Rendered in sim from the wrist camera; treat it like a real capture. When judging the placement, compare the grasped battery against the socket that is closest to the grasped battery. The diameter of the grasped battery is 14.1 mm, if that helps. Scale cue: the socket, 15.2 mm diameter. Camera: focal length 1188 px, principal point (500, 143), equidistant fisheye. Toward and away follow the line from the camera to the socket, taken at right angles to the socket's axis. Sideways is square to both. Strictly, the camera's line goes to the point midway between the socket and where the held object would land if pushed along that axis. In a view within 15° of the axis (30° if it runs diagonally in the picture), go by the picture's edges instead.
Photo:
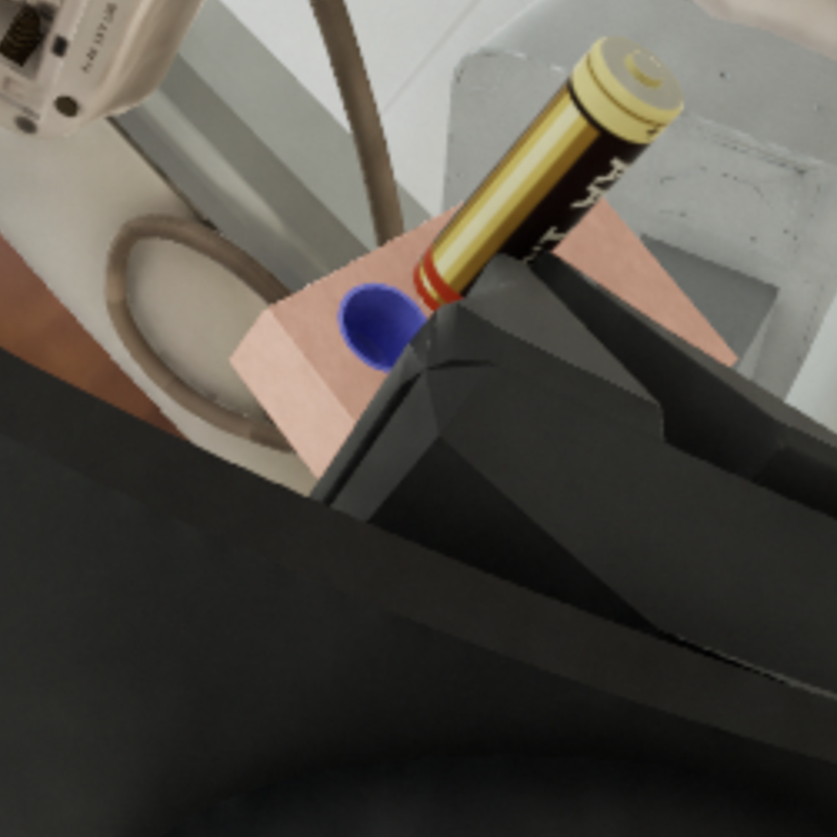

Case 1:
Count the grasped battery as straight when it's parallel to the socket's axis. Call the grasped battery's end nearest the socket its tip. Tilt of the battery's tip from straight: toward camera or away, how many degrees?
Toward, 7°

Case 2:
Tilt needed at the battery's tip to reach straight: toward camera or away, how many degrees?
Away, 7°

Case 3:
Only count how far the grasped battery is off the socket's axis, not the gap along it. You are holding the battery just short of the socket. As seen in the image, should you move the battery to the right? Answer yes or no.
No

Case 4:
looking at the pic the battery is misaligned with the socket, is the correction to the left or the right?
to the left

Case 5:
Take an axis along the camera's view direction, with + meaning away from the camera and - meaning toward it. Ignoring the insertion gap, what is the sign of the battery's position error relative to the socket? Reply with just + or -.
-

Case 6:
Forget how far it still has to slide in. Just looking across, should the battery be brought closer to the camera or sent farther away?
farther away

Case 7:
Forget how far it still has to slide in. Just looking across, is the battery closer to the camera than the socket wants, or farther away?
closer
